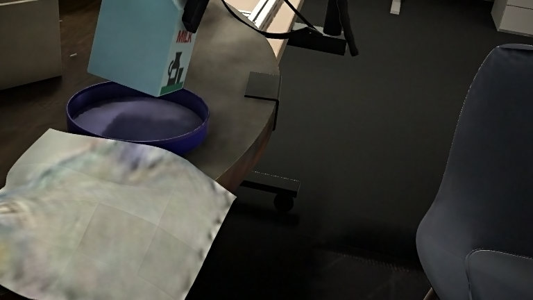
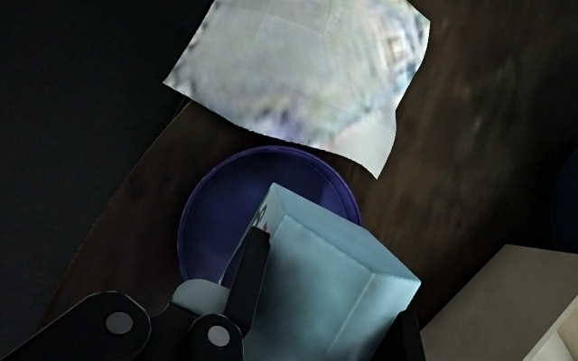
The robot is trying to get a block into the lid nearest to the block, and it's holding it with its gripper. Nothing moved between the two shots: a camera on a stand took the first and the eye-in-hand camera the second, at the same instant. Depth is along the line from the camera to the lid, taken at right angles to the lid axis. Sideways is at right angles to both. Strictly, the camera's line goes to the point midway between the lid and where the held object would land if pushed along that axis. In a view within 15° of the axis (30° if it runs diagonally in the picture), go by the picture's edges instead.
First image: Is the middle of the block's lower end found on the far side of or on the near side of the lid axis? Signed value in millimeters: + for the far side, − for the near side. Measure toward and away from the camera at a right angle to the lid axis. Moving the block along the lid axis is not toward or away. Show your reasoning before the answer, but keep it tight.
The first image: leading end at [136, 81], lid at [139, 107]
The second image: leading end at [293, 255], lid at [278, 241]
Let g be the gap along the axis, d the offset away from the first image's camera, and s the offset to the right in the first image
s ≈ -1.8 mm
In the first image it looks 17.3 mm out along the axis: 0.9 g + 0.44 d = 17.3
In the second image it looks 3.3 mm across the axis (down is positive): 0.95 d + 0.32 s = 3.3
Solving: g = 17.2 mm, d = 4.1 mm
Answer: 4.1

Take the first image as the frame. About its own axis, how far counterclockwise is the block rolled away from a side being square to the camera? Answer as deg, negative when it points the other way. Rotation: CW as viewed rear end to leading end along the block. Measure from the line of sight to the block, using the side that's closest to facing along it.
-19

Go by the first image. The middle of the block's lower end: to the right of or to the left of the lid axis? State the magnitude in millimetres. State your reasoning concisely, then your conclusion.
Leading end at [136, 81], lid at [139, 107]
Gap along the axis ≈ 17.3 mm
Pushed straight in, it lands at [136, 104]
Its miss has a component of 2.8 px left
Scale that way ≈ 1.52 px/mm
Offset = 2.8 / 1.52 = 1.8 mm
Answer: left, 1.8 mm

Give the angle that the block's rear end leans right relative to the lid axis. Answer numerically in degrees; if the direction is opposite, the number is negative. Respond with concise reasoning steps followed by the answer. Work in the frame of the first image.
Leading end at [136, 81]
50 mm back along its center line: [156, 7]
If it were straight, that would be at [138, 7]
The difference has a component of 19.1 px right
At about 1.62 px/mm, that's 19.1 / 1.62 = 11.8 mm
Its rear end leans asin(11.8 / 50) = 14° that way, so its leading end points left
Answer: 14

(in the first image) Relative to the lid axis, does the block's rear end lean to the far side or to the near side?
far side

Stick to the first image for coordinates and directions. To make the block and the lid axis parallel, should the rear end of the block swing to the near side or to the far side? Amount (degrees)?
near side, 12 deg
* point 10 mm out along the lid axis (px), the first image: [139, 94]
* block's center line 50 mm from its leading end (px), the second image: [308, 309]
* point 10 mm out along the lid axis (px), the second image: [285, 244]
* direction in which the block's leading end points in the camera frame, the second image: [-0.08, -0.15, 0.99]
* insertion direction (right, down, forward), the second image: [-0.33, 0.03, 0.94]
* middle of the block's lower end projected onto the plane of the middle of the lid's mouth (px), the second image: [281, 250]

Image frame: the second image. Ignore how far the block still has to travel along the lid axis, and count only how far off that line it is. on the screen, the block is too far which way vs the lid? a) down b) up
a

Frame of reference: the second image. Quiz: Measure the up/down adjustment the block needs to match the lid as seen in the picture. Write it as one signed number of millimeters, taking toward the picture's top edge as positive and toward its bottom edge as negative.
+3.2 mm
